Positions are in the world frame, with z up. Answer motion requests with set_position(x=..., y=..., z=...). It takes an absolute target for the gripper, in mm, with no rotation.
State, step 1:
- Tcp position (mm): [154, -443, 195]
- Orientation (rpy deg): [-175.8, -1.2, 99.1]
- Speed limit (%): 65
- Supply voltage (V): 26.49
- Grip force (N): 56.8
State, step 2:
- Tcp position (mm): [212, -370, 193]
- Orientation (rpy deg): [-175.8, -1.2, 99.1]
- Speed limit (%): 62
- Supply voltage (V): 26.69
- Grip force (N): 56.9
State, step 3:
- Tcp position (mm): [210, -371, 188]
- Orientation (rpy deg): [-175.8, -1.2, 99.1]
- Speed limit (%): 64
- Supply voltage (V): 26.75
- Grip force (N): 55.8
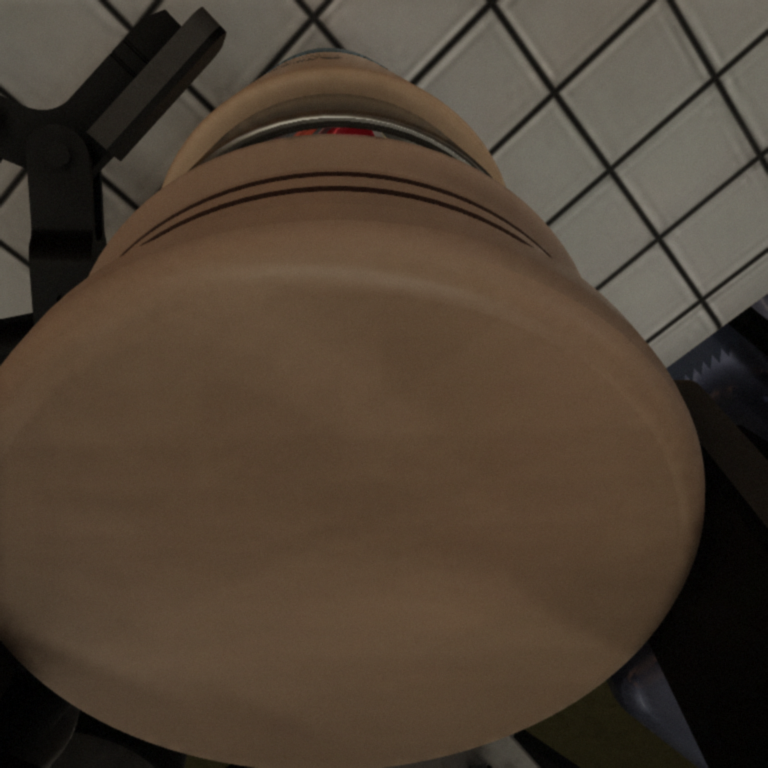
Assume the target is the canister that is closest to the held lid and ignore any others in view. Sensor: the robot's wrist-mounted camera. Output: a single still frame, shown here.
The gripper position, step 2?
[212, -370, 193]
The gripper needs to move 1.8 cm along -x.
set_position(x=192, y=-371, z=188)
